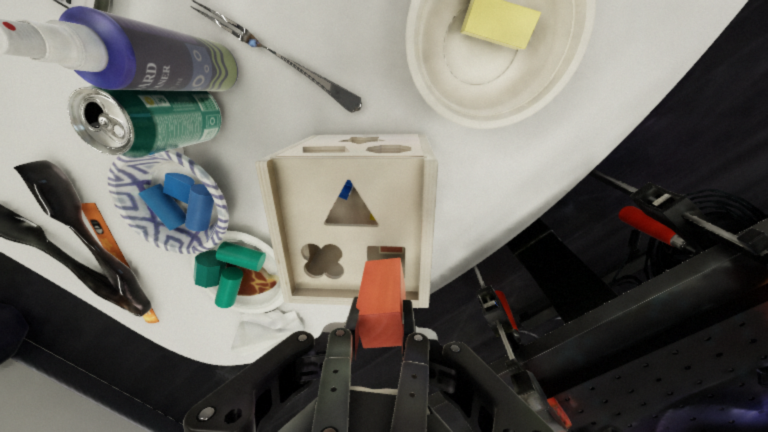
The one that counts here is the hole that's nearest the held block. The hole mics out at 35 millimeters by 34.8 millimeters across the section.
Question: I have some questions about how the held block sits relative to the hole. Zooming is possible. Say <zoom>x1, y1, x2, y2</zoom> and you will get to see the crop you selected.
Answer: <zoom>290, 180, 450, 340</zoom>
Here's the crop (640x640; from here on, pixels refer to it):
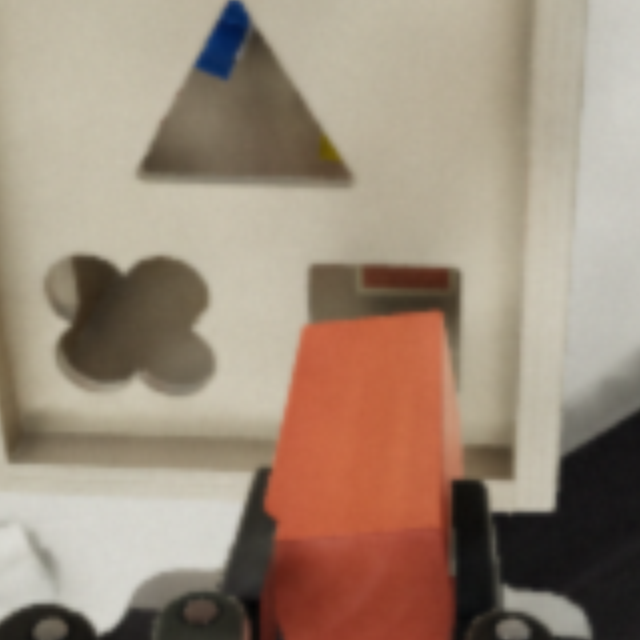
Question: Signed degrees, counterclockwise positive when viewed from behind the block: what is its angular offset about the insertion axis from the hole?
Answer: +9
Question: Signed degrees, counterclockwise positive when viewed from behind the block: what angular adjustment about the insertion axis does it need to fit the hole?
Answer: -9
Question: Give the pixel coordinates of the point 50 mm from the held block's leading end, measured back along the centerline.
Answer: [369, 557]
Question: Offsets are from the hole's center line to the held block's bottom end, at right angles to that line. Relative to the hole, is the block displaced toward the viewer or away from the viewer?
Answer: Toward the viewer
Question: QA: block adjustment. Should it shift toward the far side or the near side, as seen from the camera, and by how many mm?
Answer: Far side, 7.6 mm
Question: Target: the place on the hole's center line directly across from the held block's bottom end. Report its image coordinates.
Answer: [376, 403]
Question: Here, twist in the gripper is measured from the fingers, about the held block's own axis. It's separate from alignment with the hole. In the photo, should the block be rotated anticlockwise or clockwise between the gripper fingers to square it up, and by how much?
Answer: It should be rotated 11° clockwise between the fingers.
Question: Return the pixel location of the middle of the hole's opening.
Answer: [384, 331]
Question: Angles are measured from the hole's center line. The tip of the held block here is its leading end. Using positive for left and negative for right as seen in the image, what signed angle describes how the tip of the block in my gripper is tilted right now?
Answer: 2°
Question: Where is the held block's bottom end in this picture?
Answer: [382, 374]
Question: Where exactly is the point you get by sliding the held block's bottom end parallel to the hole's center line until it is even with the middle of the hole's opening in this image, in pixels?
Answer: [390, 303]
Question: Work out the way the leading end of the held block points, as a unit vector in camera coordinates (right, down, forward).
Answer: [0.05, -0.41, 0.91]
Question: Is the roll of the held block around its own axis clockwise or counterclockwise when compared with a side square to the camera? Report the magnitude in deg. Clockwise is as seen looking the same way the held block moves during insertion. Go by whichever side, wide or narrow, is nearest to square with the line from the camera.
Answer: counterclockwise, 13 degrees
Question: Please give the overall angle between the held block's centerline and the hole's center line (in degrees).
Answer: 2 degrees
